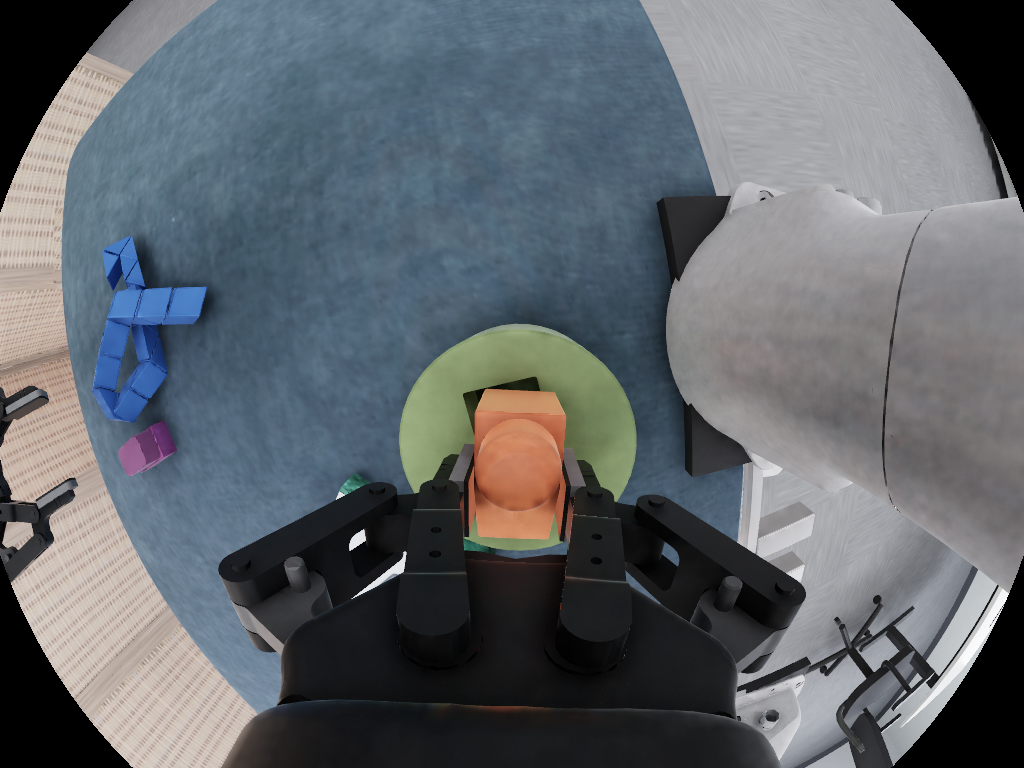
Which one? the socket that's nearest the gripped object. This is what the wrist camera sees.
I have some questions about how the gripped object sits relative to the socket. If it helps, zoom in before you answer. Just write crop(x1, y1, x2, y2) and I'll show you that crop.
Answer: crop(370, 330, 640, 600)
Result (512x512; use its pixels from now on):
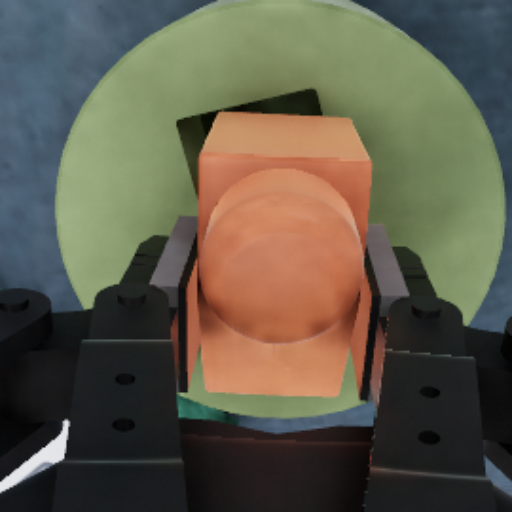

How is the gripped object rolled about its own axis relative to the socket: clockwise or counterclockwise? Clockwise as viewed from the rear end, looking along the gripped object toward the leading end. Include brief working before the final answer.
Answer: Across its leading end, its midline runs from (215, 240) to (344, 246)
Matched to the socket, that would run from (217, 256) to (343, 229)
So it's rolled about 16° clockwise
=> Clockwise

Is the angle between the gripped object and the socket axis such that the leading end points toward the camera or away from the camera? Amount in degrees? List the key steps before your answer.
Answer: If it were straight, the gripped object would be seen about 23° from end-on
It's seen about 22° from end-on
Its rear end leans 23 - 22 = 1° toward the camera, so its leading end points away from the camera
=> Away, 1°

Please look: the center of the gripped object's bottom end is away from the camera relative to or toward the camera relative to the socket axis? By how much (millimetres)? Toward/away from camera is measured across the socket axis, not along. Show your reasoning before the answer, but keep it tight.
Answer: Leading end at (279, 243), socket at (278, 233)
Gap along the axis ≈ 1.4 mm
Pushed straight in, it lands at (279, 241)
Its miss has a component of 7.4 px away from the camera
Scale that way ≈ 3.79 px/mm
Offset = 7.4 / 3.79 = 2.0 mm
=> Away, 2.0 mm

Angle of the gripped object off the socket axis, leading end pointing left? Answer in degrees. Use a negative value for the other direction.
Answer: 0

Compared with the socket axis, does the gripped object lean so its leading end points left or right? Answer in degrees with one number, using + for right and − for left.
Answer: 0

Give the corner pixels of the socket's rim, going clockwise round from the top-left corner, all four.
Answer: (174, 120), (315, 86), (373, 333), (246, 358)

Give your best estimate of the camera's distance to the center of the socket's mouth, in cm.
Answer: 17.1 cm

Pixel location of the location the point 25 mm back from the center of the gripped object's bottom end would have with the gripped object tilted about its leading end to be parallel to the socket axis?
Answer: (276, 290)

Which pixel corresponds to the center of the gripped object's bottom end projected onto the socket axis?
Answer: (278, 236)

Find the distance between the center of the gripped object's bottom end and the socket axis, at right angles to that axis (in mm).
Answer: 2.0 mm
